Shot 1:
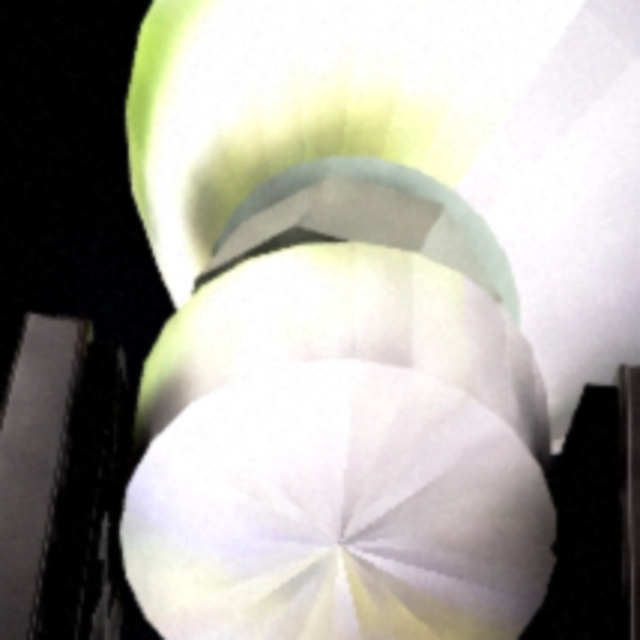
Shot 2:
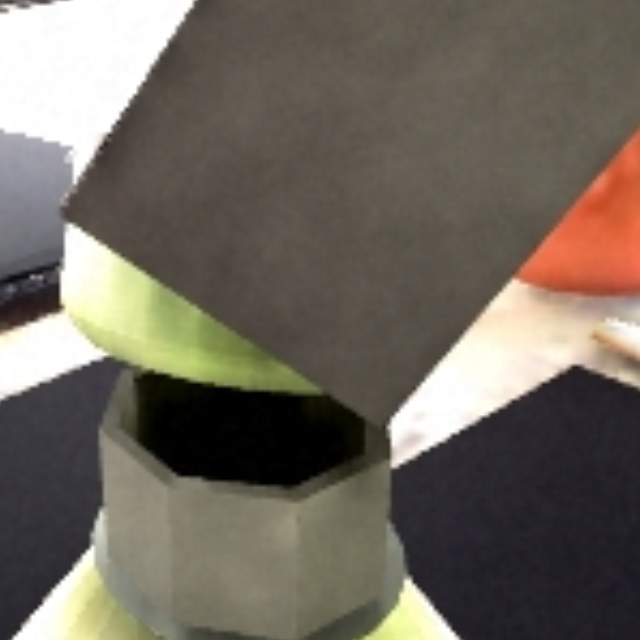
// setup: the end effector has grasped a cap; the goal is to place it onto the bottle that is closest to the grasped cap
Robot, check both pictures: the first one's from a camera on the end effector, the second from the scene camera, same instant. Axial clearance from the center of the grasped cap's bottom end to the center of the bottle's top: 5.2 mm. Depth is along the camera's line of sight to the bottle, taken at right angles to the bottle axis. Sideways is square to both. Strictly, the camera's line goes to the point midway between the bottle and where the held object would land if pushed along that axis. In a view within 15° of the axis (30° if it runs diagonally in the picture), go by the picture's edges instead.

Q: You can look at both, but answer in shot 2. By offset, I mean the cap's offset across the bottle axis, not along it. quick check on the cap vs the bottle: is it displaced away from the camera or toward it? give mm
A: away from the camera, 2.8 mm

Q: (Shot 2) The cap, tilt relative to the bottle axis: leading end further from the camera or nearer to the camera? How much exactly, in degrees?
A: 13° nearer

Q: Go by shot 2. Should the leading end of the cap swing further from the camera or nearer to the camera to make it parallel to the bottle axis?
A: further

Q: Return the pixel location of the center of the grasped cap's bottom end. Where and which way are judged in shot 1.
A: (342, 403)

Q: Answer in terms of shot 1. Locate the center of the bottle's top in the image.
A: (320, 376)

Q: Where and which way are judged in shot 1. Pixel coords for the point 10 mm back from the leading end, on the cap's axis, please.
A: (340, 486)

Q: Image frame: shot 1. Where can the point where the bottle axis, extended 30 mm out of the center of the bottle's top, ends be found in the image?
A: (202, 579)

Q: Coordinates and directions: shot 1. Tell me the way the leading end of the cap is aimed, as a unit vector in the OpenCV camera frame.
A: [0.00, -0.47, 0.88]

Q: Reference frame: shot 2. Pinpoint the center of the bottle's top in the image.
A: (244, 411)

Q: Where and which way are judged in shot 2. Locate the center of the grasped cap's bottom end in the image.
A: (233, 337)

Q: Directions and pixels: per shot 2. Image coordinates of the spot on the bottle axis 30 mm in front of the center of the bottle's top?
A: (245, 41)

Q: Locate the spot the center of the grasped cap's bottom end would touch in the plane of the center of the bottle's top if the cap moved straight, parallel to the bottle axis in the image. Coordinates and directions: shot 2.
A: (234, 392)

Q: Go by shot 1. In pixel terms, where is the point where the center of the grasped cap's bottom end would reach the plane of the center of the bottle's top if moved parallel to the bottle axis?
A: (358, 374)

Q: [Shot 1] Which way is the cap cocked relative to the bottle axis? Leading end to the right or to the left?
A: left

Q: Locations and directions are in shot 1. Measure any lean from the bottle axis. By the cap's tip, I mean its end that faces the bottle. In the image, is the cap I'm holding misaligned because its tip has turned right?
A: No
